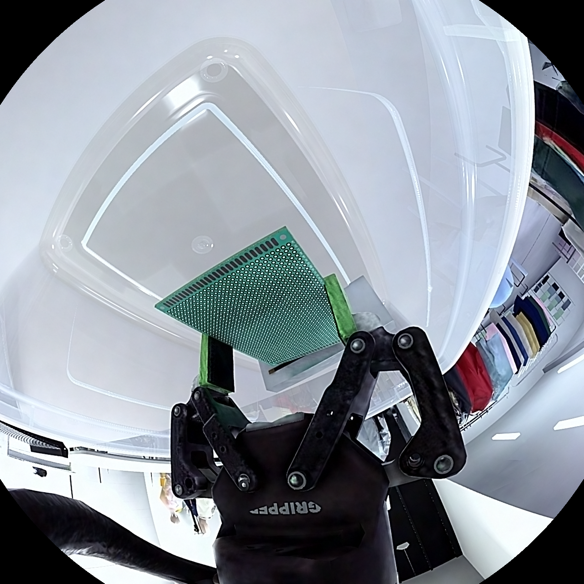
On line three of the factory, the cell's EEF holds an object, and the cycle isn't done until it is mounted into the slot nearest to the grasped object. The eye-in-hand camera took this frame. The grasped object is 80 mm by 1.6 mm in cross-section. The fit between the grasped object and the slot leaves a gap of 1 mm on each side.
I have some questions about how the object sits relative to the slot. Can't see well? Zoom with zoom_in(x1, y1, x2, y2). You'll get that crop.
zoom_in(180, 180, 450, 450)
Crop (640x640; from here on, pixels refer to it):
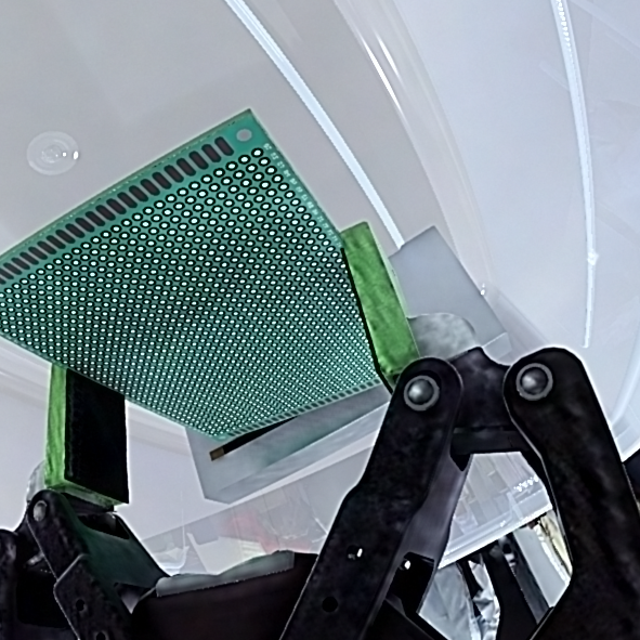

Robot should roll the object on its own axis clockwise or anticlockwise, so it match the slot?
anticlockwise

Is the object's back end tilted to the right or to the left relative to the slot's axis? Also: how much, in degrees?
1 degree right

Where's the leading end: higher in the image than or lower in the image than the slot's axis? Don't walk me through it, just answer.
lower

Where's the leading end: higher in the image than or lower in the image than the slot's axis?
lower

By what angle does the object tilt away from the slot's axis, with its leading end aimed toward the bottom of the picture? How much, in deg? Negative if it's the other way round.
0
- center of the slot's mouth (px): [314, 401]
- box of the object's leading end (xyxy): [219, 361, 427, 442]
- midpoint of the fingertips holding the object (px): [209, 290]
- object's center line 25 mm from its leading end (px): [286, 383]
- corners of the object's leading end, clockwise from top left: [219, 438], [426, 361], [427, 365], [220, 442]
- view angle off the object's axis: 28 degrees
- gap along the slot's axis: 10.1 mm
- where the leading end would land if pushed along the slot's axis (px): [329, 413]
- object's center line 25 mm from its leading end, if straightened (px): [285, 384]
